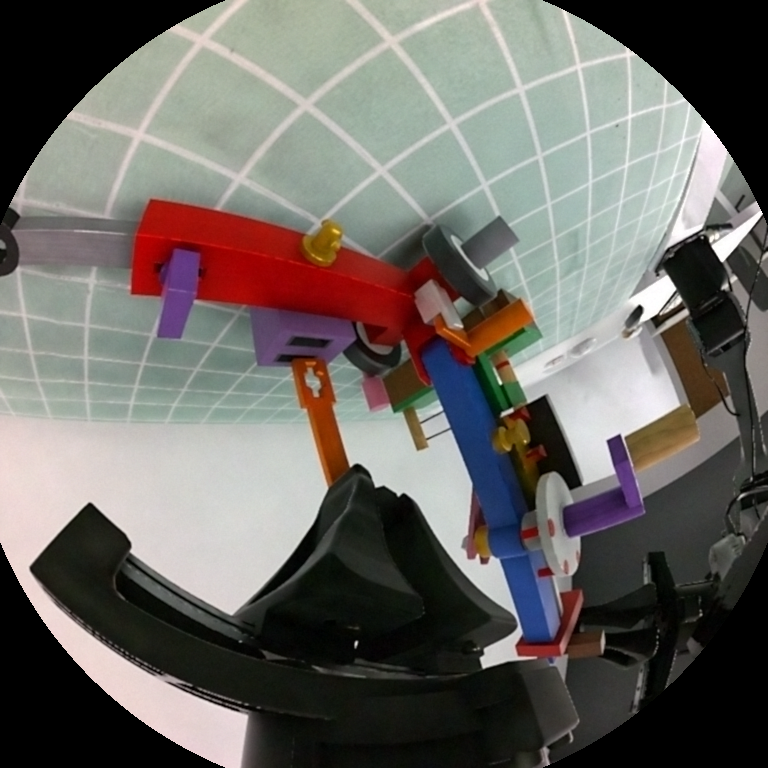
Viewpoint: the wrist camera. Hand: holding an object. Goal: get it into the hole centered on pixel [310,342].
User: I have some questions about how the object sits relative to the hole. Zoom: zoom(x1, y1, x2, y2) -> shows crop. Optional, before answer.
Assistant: zoom(230, 330, 390, 490)
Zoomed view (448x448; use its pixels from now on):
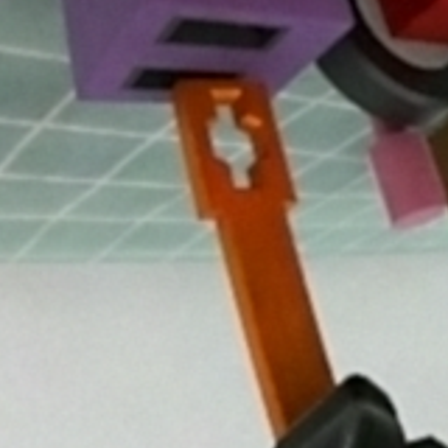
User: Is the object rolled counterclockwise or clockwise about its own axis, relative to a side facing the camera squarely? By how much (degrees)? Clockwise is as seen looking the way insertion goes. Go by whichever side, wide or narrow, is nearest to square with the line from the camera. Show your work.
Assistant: Across its leading end, its midline runs from (174, 86) to (260, 87)
Square to the camera, that would run from (171, 98) to (265, 75)
So it's rolled about 30° clockwise
Final answer: clockwise, 30°
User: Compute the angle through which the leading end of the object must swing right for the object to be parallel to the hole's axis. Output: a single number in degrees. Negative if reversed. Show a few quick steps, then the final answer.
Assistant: Leading end at (218, 86)
50 mm back along its center line: (287, 351)
If it were straight, that would be at (292, 350)
The difference has a component of 5.0 px left
At about 5.97 px/mm, that's 5.0 / 5.97 = 0.8 mm
Its back end leans asin(0.8 / 50) = 1° that way, so its leading end points right
Final answer: -1
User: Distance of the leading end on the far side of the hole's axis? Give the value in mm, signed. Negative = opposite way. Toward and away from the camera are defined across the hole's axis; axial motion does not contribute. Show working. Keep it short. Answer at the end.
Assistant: Leading end at (218, 86), hole at (224, 34)
Gap along the axis ≈ 2.9 mm
Pushed straight in, it lands at (215, 73)
Its miss has a component of 34.6 px to the far side
Scale that way ≈ 2.63 px/mm
Offset = 34.6 / 2.63 = 13.2 mm
Final answer: 13.2
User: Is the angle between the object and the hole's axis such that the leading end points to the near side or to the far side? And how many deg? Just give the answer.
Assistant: far side, 1°
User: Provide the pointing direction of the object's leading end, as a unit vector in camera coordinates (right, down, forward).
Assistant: [-0.31, -0.90, 0.31]
